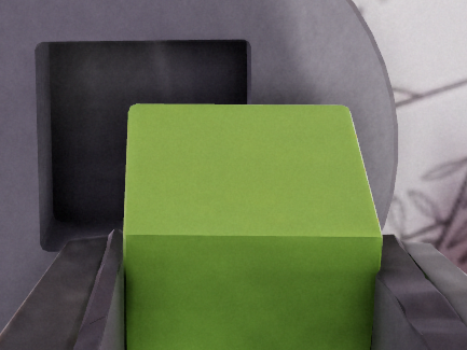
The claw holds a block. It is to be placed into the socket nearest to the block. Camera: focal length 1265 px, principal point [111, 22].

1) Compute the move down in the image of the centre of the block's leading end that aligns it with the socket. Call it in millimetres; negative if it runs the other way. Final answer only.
-3

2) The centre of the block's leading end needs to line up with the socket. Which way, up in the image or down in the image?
up

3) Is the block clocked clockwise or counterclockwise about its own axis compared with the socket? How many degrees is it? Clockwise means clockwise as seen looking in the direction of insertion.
clockwise, 1 deg

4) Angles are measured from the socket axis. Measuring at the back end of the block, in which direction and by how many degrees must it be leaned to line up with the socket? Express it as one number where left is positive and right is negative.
+2°

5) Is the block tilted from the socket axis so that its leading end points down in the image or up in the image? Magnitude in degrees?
up, 21 deg

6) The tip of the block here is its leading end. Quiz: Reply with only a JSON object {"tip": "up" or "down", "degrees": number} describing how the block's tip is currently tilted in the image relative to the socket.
{"tip": "up", "degrees": 21}

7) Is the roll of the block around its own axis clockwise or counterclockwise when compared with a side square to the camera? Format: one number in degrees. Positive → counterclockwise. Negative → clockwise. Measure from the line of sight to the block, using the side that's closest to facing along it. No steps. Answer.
-6

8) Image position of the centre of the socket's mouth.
[144, 147]

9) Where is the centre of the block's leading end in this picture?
[235, 192]

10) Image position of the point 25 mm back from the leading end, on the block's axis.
[248, 336]

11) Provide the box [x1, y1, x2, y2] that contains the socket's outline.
[34, 39, 253, 251]

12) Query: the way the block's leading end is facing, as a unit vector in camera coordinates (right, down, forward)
[0.03, -0.46, 0.89]

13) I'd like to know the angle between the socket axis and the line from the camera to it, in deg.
12 deg

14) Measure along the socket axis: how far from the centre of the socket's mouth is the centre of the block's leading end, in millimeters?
Unclear from nearly end-on: roughly 5 to 22 mm. A side view would help.

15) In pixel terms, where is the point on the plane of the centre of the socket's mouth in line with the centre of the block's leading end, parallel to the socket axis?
[232, 169]

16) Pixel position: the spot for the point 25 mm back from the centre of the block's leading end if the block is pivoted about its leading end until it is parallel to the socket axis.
[242, 253]
